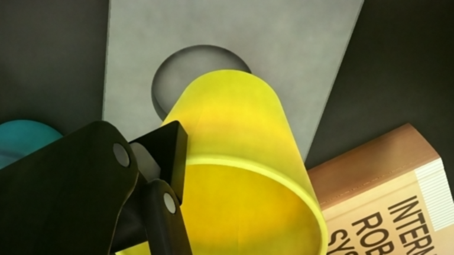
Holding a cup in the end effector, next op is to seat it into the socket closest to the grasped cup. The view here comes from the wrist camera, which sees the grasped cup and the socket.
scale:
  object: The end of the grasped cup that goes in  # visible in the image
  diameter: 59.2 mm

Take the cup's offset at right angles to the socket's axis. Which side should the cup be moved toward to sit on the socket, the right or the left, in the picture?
left

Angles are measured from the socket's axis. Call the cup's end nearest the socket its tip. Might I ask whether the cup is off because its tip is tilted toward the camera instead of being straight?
Yes

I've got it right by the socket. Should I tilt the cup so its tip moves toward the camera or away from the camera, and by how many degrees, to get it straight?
Tip away from the camera, 3°

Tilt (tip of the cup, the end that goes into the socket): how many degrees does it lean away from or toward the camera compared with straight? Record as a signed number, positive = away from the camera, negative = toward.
-3°

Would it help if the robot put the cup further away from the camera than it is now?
No

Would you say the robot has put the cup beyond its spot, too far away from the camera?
Yes

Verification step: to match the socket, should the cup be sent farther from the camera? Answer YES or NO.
NO

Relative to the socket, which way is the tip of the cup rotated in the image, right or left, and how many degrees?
Right, 10 degrees
